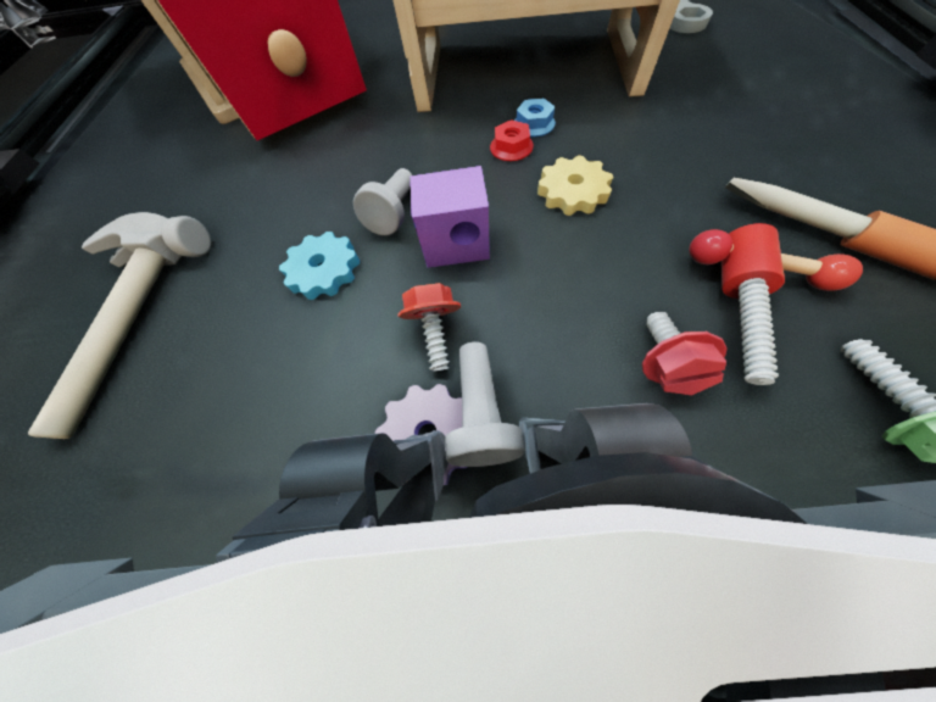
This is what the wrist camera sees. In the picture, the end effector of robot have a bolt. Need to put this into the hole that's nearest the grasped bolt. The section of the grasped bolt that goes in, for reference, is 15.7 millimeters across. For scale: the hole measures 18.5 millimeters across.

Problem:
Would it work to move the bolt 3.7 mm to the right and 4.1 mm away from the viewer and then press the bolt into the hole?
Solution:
Not yet. That move goes the wrong way. Tilt the bolt's back end 7° away from the viewer, pivoting on its leading end. Shift the bolt 3.7 mm to the right and 4.1 mm toward the viewer. Then guide it straight in.
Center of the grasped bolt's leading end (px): (473, 349)
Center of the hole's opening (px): (464, 233)
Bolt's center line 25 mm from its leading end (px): (478, 393)
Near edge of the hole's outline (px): (463, 221)
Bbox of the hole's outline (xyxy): [449, 221, 479, 245]
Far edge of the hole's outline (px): (466, 244)
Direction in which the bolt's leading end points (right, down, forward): [-0.09, -0.85, 0.52]
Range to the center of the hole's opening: 19.7 cm
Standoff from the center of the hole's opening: 76.1 mm
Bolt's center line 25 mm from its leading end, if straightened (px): (478, 395)
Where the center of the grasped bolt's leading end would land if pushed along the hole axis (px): (459, 239)
